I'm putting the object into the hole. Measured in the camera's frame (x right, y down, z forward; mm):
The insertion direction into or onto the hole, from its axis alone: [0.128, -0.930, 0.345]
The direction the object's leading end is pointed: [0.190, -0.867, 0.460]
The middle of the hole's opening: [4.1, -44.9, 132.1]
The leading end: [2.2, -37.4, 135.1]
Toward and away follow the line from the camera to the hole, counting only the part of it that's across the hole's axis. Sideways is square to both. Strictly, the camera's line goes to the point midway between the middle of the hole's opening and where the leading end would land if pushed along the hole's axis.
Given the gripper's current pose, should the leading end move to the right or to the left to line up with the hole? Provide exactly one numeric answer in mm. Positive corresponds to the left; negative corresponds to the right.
-1
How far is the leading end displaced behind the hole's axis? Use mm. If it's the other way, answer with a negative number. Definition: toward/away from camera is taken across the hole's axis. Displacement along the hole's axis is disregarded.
5
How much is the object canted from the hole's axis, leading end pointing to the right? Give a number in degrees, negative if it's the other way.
4
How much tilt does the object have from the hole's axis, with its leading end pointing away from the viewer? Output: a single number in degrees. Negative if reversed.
7
